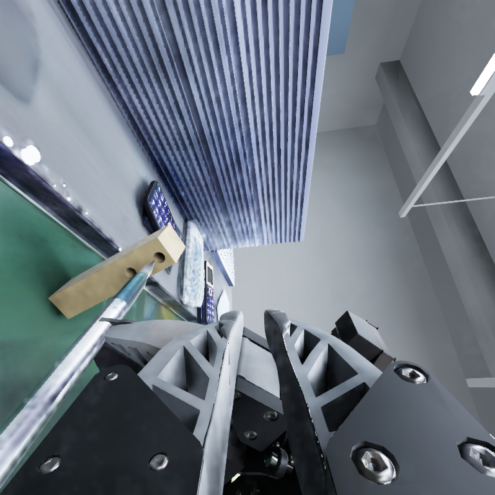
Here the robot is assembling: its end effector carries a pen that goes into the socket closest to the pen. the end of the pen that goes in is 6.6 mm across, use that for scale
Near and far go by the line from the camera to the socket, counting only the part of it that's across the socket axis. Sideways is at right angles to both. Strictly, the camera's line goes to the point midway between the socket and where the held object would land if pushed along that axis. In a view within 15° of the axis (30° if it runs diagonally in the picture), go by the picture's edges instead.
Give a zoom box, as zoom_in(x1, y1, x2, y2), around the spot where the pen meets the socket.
zoom_in(110, 210, 210, 310)
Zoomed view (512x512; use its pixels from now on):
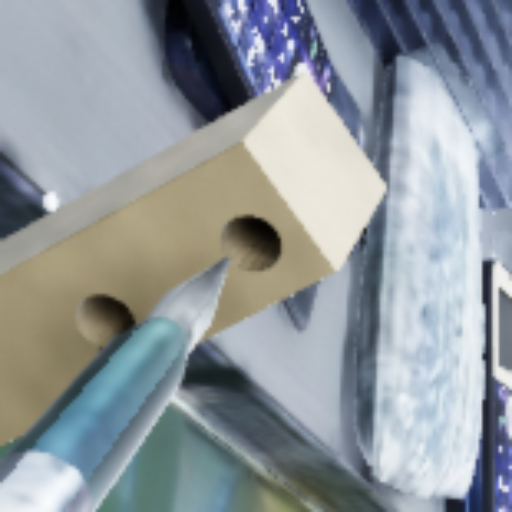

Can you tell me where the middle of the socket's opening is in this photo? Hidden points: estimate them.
[251, 243]

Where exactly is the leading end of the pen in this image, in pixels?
[226, 260]

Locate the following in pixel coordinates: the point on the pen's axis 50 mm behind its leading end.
[59, 470]

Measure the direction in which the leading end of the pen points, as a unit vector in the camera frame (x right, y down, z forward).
[0.05, -0.40, 0.92]

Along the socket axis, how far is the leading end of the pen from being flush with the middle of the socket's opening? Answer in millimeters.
2.0 mm

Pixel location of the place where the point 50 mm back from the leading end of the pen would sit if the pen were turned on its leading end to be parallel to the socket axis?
[67, 469]

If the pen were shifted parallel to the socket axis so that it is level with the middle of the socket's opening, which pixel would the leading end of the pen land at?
[231, 253]

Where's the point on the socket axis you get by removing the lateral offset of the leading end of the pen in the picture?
[246, 250]

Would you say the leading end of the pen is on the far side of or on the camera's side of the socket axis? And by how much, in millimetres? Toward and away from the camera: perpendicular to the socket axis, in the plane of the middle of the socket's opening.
Far side, 3.0 mm

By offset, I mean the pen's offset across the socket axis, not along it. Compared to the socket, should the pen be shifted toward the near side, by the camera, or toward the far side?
Toward the near side, 3.0 mm.

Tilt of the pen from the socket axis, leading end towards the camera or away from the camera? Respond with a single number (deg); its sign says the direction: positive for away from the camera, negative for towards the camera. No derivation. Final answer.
-0.9
